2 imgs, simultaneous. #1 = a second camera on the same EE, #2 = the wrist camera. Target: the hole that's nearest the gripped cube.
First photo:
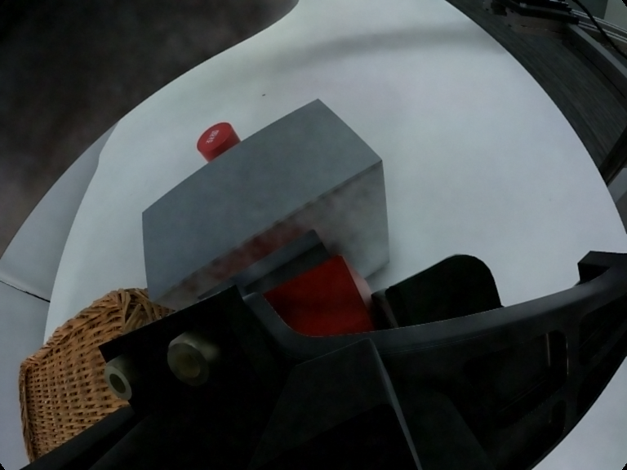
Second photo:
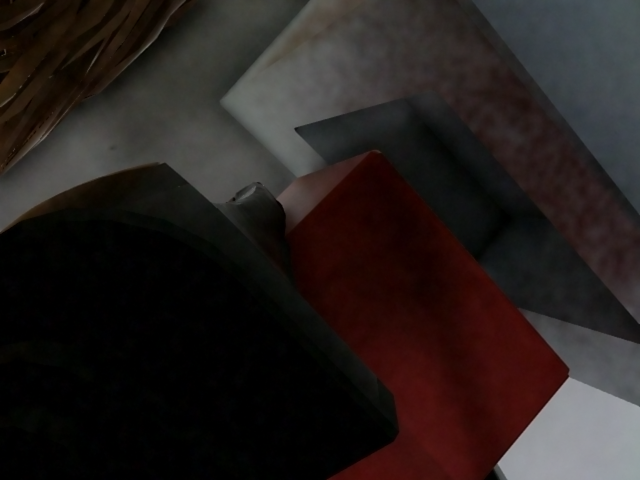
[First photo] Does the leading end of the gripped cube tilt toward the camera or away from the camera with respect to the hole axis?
Toward

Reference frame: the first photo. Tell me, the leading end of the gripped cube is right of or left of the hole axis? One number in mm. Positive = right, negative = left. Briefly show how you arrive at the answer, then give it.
Leading end at (308, 293), hole at (278, 285)
Gap along the axis ≈ 4.0 mm
Pushed straight in, it lands at (305, 286)
Its miss has a component of 23.5 px right
Scale that way ≈ 2.22 px/mm
Offset = 23.5 / 2.22 = 10.6 mm
Answer: 10.6

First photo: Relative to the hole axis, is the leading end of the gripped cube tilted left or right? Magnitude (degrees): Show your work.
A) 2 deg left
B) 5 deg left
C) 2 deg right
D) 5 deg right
Leading end at (308, 293)
20 mm back along its center line: (323, 332)
If it were straight, that would be at (327, 330)
The difference has a component of 4.1 px left
At about 2.25 px/mm, that's 4.1 / 2.25 = 1.8 mm
Its back end leans asin(1.8 / 20) = 5° that way, so its leading end points right
Answer: D

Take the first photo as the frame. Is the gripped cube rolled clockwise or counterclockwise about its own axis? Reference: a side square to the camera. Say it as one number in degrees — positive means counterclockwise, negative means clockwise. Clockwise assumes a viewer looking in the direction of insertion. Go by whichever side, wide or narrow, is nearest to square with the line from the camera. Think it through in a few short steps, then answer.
Across its leading end, its midline runs from (265, 313) to (355, 269)
Square to the camera, that would run from (259, 311) to (357, 274)
So it's rolled about 18° counterclockwise
Answer: 18

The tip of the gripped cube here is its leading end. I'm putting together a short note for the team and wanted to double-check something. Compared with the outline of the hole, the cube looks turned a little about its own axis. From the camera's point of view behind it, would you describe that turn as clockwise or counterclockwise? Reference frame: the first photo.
Counterclockwise

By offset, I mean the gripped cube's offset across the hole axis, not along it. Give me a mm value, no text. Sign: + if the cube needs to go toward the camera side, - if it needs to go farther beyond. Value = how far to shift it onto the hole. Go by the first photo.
13.9

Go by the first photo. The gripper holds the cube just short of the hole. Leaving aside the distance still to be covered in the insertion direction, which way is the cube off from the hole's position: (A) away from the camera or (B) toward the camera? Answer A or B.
A

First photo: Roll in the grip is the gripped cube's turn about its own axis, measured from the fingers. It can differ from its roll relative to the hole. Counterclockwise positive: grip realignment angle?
-7°
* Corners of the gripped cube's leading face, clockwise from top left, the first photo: (235, 306), (340, 252), (366, 280), (288, 318)
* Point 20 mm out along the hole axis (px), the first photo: (297, 326)
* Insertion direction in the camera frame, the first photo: [-0.43, -0.75, 0.51]
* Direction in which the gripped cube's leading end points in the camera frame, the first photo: [-0.35, -0.80, 0.49]
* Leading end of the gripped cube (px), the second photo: (414, 257)
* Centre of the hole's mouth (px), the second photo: (448, 222)
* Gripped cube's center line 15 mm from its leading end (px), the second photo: (362, 313)
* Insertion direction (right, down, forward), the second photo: [0.62, -0.77, 0.16]
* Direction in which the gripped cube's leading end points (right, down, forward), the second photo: [0.69, -0.70, 0.18]
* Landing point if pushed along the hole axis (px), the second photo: (426, 241)

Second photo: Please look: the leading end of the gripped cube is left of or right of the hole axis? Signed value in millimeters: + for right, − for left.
-0.8

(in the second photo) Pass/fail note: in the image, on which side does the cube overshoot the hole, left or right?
Left

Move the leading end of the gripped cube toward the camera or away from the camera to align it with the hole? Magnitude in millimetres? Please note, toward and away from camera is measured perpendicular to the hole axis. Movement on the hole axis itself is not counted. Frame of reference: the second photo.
Toward, 17.4 mm
